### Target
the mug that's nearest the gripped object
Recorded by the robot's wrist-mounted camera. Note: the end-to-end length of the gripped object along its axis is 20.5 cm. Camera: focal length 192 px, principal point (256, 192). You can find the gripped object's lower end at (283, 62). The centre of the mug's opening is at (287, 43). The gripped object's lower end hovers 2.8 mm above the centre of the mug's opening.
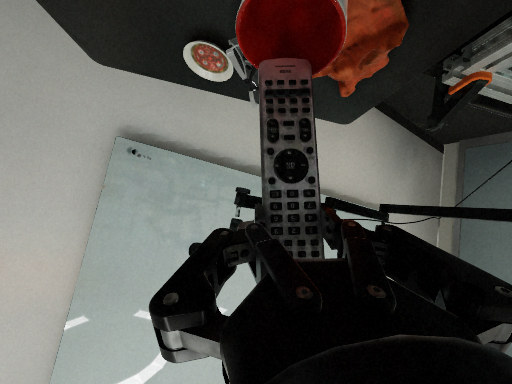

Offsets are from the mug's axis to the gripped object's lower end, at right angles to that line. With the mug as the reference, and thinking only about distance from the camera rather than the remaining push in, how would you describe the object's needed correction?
Closer to the camera

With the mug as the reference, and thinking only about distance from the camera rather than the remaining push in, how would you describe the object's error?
Further from the camera than the target

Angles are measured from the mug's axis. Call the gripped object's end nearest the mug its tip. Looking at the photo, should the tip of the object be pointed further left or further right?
It should be pointed further right.

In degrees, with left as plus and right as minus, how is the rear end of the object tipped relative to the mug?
-12°

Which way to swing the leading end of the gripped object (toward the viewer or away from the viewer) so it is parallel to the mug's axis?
toward
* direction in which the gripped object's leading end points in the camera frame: [-0.03, -0.99, 0.13]
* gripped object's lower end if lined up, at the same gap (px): (287, 46)
